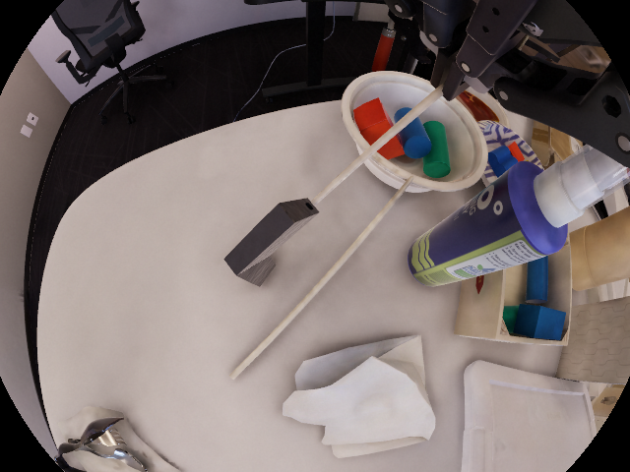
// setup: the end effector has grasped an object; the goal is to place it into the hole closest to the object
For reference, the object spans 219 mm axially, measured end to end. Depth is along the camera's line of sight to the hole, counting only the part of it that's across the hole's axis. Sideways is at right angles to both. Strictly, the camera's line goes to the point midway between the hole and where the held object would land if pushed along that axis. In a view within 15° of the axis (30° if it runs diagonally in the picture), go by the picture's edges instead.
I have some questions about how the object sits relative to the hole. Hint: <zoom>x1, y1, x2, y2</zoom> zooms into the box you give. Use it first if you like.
<zoom>280, 140, 380, 240</zoom>
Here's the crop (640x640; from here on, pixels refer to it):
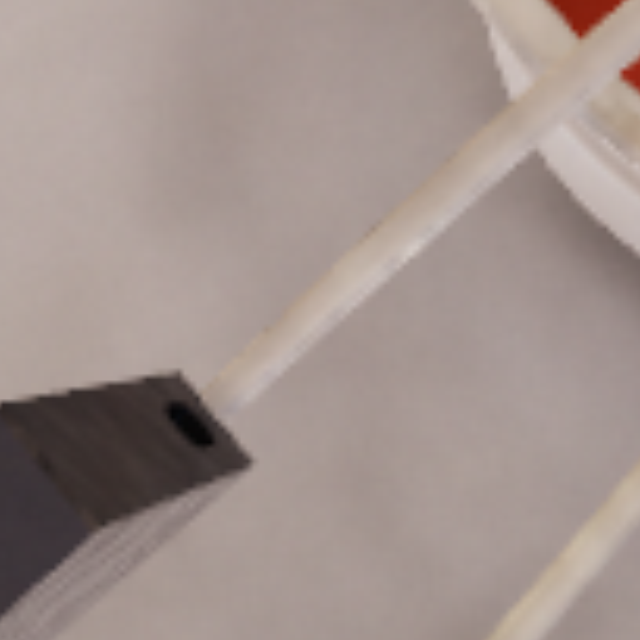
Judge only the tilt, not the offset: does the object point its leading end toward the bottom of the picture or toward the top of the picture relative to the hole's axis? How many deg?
2° down
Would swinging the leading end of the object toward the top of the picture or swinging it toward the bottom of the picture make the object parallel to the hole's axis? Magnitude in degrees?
2° up
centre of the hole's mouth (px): (189, 425)
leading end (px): (215, 406)
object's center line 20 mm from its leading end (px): (369, 262)
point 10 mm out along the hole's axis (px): (267, 357)
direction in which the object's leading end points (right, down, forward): [-0.69, 0.59, 0.42]
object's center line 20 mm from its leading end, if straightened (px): (375, 266)
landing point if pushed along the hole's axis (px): (190, 428)
